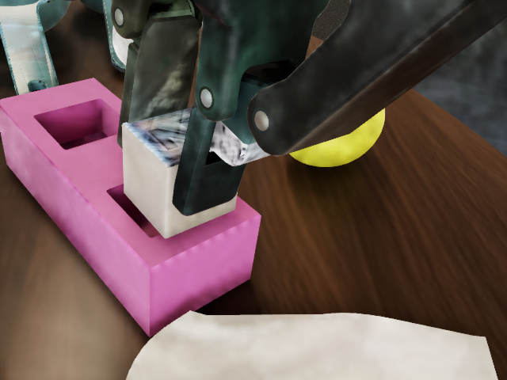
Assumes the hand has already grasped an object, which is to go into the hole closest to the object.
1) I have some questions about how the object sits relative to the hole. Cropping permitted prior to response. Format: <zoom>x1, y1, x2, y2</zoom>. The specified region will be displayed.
<zoom>40, 110, 270, 340</zoom>
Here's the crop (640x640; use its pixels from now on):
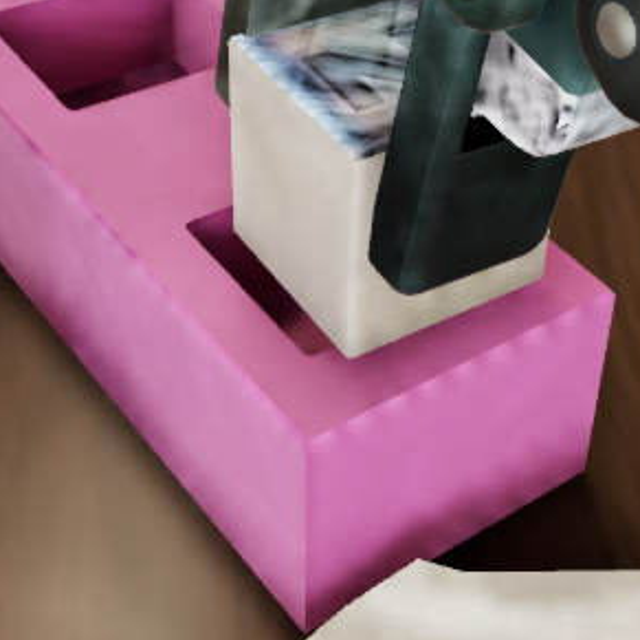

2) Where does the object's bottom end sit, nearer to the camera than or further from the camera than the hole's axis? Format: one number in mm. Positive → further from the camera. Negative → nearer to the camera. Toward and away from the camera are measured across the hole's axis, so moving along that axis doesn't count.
-3

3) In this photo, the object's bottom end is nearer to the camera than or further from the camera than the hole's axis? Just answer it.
nearer

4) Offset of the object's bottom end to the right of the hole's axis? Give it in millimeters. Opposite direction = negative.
5

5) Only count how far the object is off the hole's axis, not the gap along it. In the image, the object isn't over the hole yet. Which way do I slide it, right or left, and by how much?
Left, 5 mm
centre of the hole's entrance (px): (348, 244)
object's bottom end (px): (388, 256)
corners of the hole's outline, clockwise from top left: (179, 225), (382, 149), (515, 263), (308, 358)
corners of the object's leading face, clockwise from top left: (229, 232), (422, 165), (547, 279), (348, 364)
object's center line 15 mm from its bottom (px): (395, 157)
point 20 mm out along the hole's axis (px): (352, 110)
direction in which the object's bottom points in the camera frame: [-0.14, 0.78, 0.61]
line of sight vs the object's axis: 50.4°
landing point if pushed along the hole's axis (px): (388, 261)
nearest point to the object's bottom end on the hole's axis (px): (348, 239)
